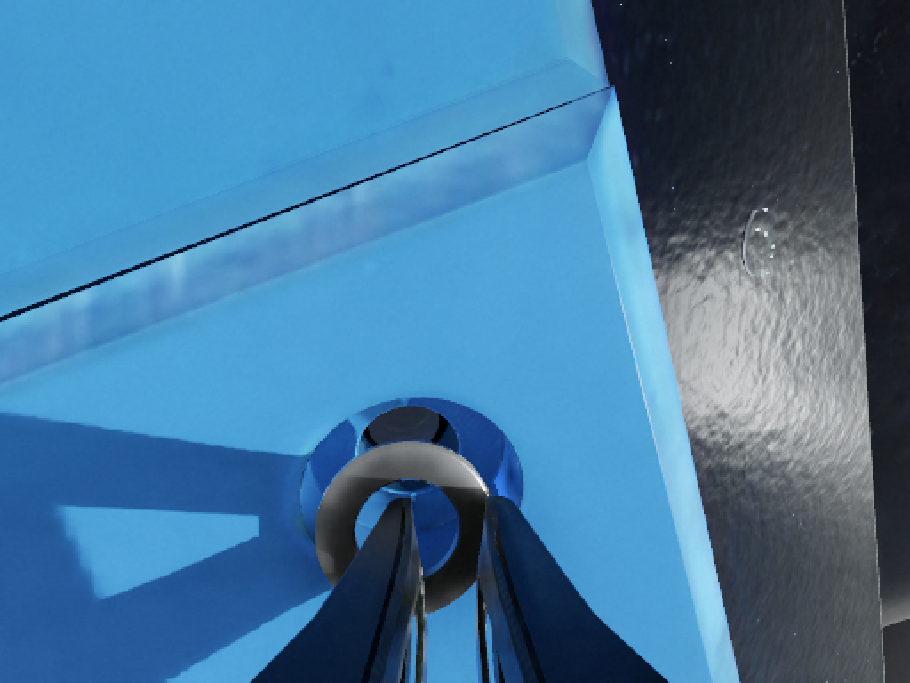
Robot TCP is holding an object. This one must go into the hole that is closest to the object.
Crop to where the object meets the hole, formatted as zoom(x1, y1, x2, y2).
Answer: zoom(160, 193, 650, 683)
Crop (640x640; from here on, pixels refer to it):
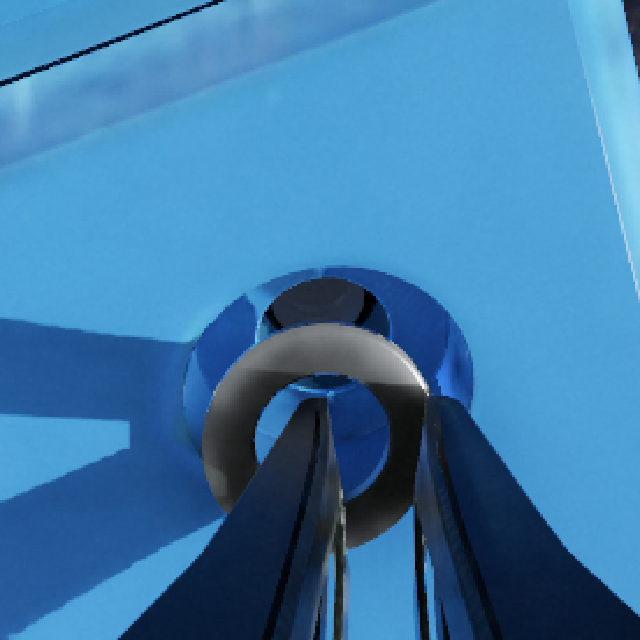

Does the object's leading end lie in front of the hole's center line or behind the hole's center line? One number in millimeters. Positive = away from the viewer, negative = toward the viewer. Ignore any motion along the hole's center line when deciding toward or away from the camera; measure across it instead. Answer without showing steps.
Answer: 0

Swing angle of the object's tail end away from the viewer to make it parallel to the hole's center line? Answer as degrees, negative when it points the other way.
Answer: 17.2

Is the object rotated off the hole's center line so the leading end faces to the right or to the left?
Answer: left

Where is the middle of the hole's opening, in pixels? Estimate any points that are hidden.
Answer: (331, 397)

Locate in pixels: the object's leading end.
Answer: (321, 434)

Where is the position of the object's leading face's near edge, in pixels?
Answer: (308, 321)

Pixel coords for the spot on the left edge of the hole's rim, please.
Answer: (184, 416)

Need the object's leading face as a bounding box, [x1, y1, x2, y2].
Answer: [203, 320, 433, 546]

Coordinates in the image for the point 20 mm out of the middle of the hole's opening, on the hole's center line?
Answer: (343, 504)

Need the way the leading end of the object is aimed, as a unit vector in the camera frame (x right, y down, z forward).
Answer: [-0.16, -0.07, 0.99]

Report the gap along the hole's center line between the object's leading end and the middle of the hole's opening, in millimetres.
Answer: 7
